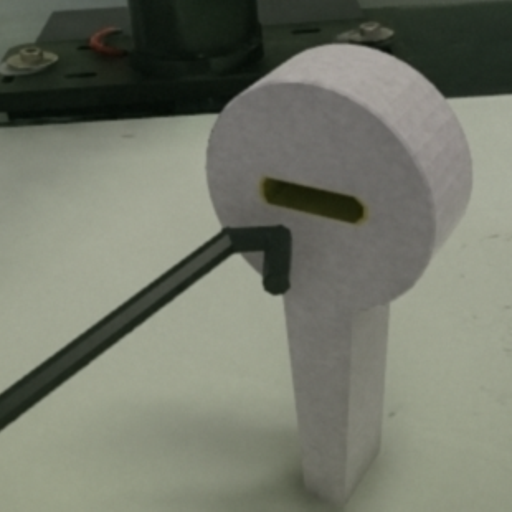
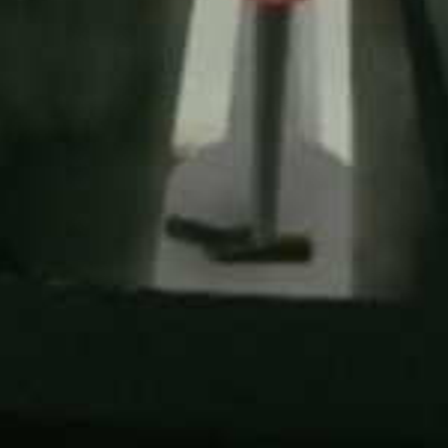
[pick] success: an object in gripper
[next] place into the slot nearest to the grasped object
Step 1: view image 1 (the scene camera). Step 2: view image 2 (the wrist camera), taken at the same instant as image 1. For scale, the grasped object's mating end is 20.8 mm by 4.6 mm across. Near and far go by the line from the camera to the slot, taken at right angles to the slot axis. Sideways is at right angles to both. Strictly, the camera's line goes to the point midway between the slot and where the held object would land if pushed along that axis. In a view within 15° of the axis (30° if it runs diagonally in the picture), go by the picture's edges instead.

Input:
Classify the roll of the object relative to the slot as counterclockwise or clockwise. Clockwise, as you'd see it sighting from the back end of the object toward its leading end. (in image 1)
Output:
counterclockwise
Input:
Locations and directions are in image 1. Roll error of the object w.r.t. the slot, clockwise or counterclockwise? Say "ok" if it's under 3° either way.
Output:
counterclockwise
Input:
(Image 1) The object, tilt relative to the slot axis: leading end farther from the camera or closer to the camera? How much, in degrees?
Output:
16° closer
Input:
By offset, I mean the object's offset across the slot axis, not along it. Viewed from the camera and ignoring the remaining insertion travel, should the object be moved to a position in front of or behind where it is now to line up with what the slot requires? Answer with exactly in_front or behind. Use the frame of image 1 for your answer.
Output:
behind
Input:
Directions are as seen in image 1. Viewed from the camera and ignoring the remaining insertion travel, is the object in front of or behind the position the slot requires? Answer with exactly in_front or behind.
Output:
in_front
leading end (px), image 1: [286, 231]
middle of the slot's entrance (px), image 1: [311, 200]
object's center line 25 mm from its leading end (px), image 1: [186, 309]
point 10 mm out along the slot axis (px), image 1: [287, 224]
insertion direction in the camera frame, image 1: [0.52, -0.38, 0.77]
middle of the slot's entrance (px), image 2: [257, 249]
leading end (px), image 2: [222, 246]
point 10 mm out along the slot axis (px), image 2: [244, 240]
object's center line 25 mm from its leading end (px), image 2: [220, 202]
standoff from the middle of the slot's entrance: 15.3 mm
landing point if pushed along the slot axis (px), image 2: [243, 259]
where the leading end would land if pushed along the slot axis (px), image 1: [324, 194]
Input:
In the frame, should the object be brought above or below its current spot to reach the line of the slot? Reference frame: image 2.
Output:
Above
